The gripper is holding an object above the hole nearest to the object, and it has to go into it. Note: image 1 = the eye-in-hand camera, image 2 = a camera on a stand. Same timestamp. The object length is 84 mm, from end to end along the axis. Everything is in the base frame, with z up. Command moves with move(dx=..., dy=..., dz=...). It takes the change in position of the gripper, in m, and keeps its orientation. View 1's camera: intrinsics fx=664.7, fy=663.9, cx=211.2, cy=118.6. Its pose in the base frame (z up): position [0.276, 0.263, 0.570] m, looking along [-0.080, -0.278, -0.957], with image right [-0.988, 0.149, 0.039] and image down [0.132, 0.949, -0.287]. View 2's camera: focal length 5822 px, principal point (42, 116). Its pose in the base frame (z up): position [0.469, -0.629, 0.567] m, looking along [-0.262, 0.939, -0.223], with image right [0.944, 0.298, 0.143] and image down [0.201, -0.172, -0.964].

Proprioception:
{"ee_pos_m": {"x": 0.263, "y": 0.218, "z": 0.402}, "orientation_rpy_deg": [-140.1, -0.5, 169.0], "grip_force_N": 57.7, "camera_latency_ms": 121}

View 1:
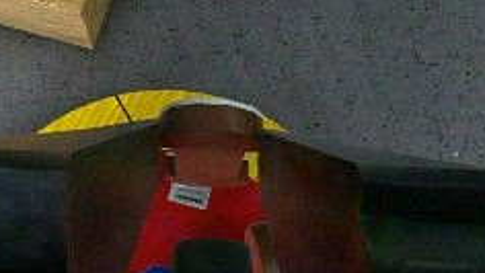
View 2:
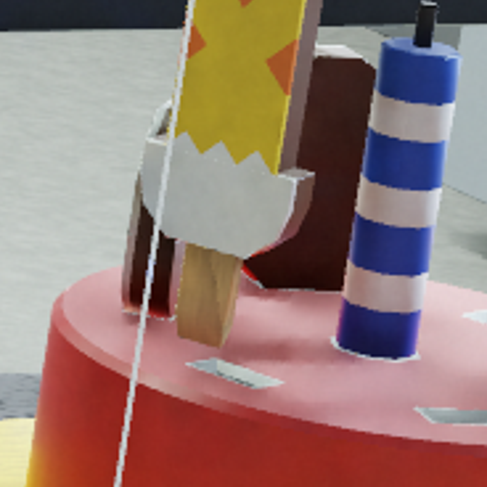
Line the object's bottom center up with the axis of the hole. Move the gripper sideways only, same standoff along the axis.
move(dx=0.006, dy=0.002, dz=0.000)

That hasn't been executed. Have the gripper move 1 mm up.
move(dx=0.000, dy=0.000, dz=0.001)

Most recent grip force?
57.7 N
